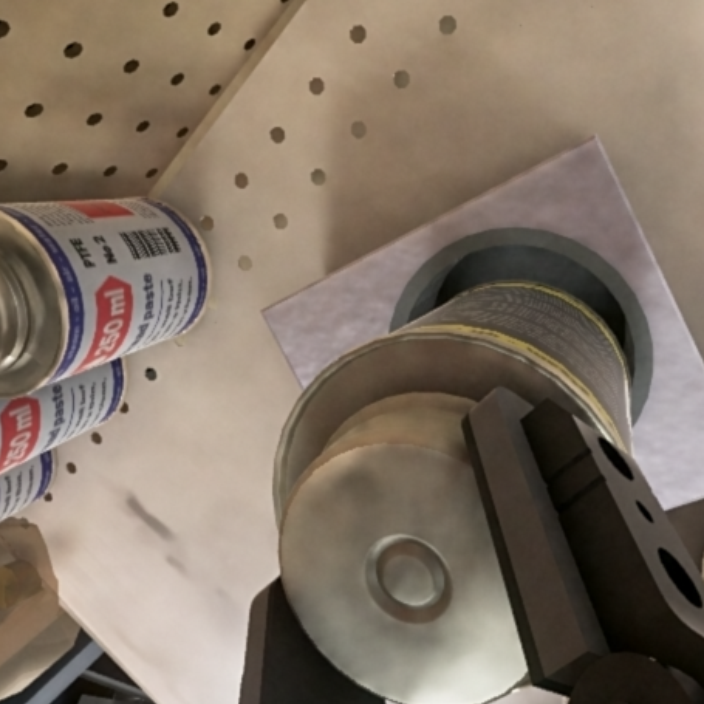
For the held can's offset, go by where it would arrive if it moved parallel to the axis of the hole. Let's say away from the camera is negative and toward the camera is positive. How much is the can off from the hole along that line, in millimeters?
-6 mm

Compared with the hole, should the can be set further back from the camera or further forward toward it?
Further forward

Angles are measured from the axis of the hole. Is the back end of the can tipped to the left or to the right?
left

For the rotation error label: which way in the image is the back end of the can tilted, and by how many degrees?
Left, 4°

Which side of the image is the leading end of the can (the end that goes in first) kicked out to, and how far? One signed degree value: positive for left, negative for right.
-4°

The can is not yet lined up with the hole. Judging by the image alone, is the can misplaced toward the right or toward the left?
Toward the right

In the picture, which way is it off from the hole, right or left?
right

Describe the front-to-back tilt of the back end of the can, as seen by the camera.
Leaning toward the camera

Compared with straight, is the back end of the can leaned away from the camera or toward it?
Toward the camera

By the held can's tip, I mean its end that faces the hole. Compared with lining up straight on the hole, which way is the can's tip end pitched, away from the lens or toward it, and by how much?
Away from the lens, 2°
